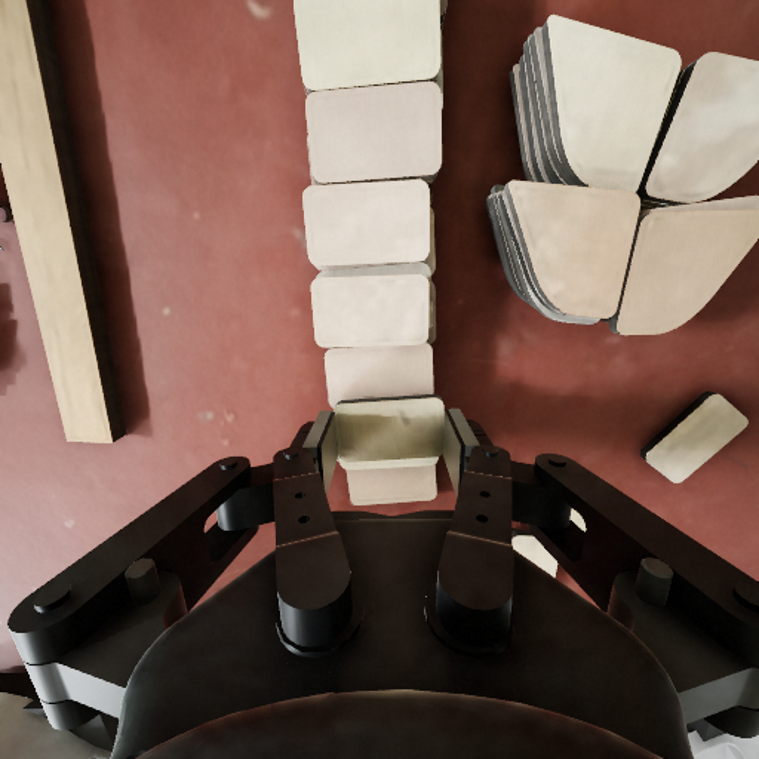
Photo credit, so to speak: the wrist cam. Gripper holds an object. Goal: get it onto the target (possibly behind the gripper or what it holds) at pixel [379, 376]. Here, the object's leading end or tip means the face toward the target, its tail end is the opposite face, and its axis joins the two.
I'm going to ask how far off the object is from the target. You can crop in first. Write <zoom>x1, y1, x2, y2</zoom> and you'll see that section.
<zoom>310, 300, 540, 530</zoom>
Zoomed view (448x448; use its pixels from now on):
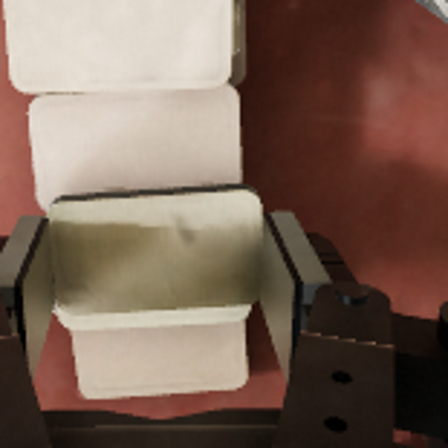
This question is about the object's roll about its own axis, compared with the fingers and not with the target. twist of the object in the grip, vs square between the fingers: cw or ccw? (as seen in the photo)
ccw
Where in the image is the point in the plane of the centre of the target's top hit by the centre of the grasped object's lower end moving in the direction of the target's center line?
x=155, y=236
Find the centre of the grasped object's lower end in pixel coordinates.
x=156, y=246
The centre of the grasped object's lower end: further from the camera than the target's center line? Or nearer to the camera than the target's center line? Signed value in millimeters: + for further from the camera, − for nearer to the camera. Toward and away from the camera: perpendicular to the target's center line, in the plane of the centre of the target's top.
21.8
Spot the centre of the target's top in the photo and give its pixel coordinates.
x=136, y=149
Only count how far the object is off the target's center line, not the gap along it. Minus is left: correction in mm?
-4.7 mm
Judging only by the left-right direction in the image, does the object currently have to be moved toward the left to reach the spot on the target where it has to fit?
Yes
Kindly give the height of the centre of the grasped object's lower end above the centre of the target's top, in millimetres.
5.3 mm
